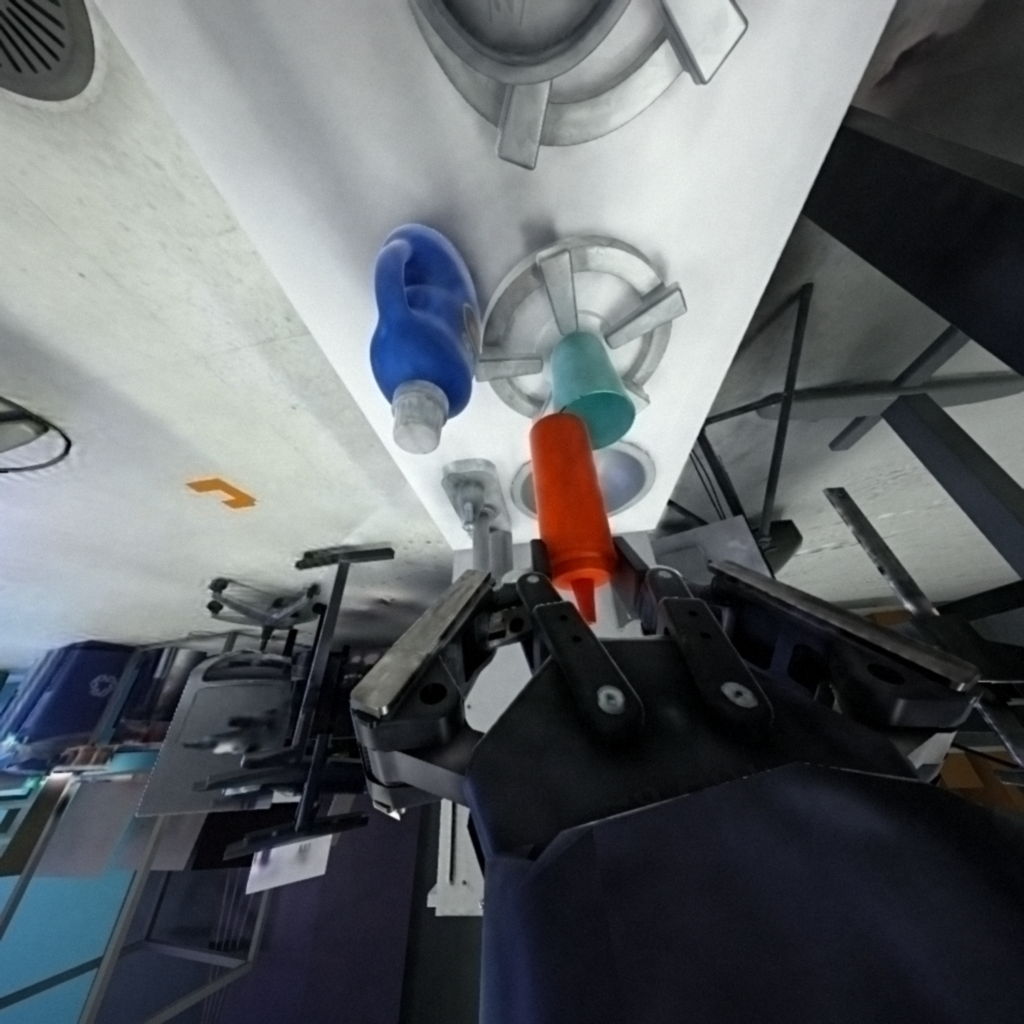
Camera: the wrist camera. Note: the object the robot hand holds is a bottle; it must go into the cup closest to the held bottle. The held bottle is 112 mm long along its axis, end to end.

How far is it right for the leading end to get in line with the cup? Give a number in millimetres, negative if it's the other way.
22
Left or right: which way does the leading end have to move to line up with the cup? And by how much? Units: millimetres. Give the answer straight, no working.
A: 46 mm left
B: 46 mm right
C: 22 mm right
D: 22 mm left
C
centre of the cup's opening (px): (593, 424)
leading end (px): (557, 434)
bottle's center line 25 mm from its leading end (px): (563, 466)
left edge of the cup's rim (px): (555, 433)
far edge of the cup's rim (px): (597, 448)
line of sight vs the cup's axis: 46°
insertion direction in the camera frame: [-0.05, -0.85, 0.53]
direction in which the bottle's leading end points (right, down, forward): [-0.05, -0.84, 0.54]
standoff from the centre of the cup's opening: 5 mm
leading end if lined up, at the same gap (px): (595, 429)
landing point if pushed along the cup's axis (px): (556, 428)
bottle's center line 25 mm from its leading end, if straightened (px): (563, 466)
